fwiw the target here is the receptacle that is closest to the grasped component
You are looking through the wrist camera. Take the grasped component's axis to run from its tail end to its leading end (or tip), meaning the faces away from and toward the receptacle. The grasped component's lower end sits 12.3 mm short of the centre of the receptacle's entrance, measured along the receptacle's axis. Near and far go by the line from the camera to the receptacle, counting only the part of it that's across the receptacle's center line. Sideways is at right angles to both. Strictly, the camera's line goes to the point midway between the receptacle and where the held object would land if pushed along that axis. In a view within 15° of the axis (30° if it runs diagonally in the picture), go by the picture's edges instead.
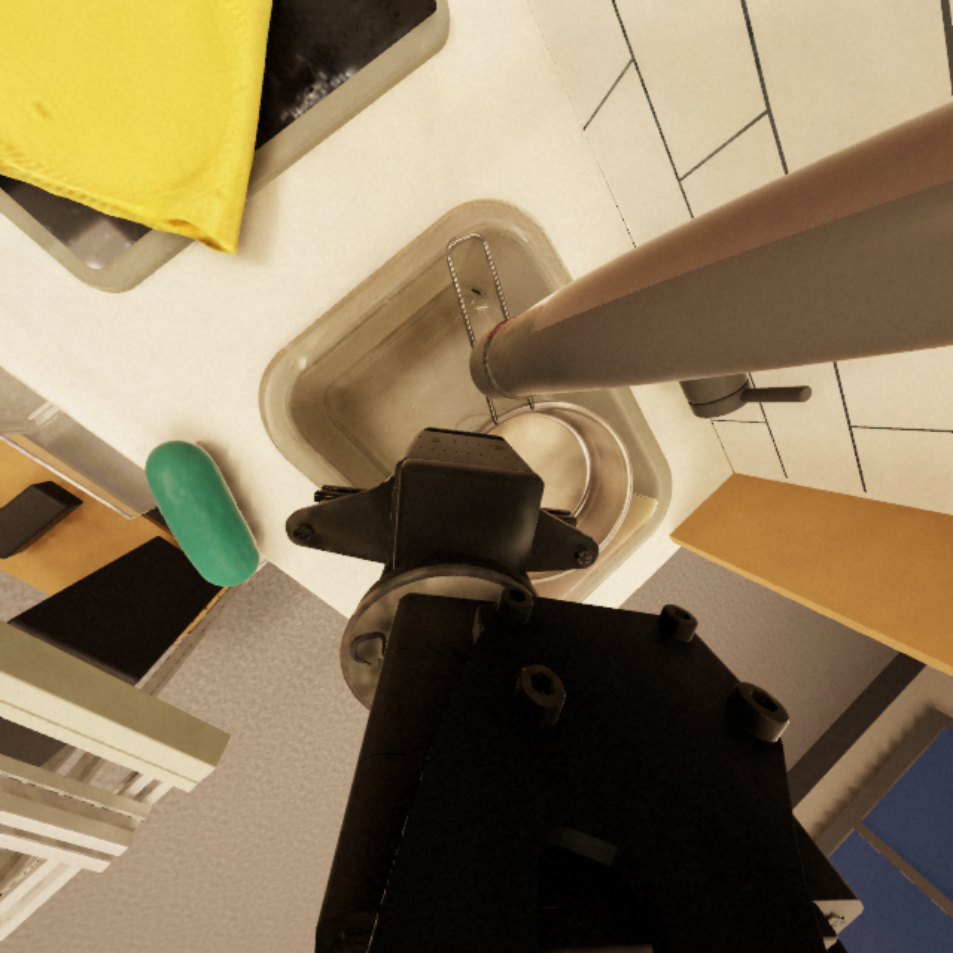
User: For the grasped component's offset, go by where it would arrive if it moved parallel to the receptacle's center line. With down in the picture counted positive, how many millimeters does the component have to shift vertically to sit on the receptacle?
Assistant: -8.6 mm
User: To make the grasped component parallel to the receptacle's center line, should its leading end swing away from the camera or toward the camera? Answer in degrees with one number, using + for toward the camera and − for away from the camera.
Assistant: 2.1
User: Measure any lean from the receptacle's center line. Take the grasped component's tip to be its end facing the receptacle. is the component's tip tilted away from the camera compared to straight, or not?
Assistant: yes
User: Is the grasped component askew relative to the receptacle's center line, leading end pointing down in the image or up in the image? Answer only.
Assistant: Up
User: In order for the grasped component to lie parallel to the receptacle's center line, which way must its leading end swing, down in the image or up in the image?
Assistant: Down
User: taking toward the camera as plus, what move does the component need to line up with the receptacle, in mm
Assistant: +4.8 mm
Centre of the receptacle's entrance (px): (515, 462)
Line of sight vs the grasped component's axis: 28.2 degrees
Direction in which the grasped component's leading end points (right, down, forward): [-0.18, -0.33, 0.93]
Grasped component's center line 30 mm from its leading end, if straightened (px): (549, 496)
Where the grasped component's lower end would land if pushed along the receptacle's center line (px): (515, 477)
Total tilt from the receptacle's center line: 8.6 degrees
